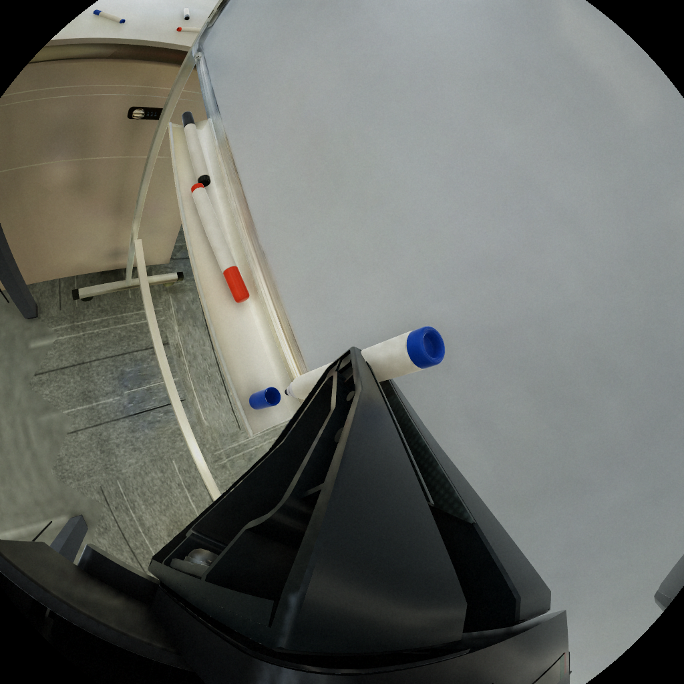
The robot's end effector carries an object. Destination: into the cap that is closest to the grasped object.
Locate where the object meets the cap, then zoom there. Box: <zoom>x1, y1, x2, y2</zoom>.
<zoom>230, 350, 330, 450</zoom>
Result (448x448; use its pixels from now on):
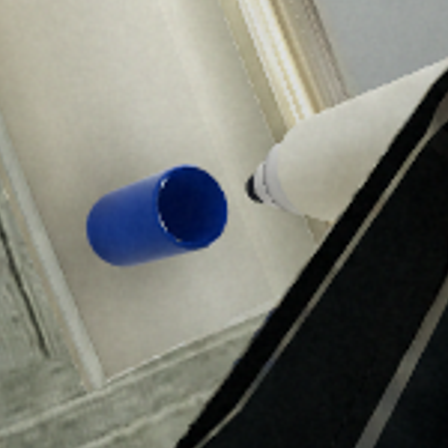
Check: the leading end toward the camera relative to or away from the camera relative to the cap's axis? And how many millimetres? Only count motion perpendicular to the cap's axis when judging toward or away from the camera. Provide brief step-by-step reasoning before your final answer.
Leading end at (251, 190), cap at (191, 206)
Gap along the axis ≈ 11.9 mm
Pushed straight in, it lands at (205, 205)
Its miss has a component of 13.4 px away from the camera
Scale that way ≈ 7.11 px/mm
Offset = 13.4 / 7.11 = 1.9 mm
Final answer: 1.9 mm away
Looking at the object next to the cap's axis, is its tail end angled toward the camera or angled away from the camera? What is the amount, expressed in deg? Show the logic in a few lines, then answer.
Leading end at (251, 190)
30 mm back along its center line: (367, 154)
If it were straight, that would be at (401, 141)
The difference has a component of 34.6 px toward the camera
At about 8.32 px/mm, that's 34.6 / 8.32 = 4.2 mm
Its tail end leans asin(4.2 / 30) = 8° that way, so its leading end points away from the camera
Final answer: 8° toward
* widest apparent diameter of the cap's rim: 73 px
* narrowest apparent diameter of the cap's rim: 64 px
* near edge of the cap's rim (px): (160, 216)
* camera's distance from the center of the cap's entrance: 16.0 cm
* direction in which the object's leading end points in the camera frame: [-0.54, 0.26, 0.80]
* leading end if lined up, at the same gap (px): (237, 192)
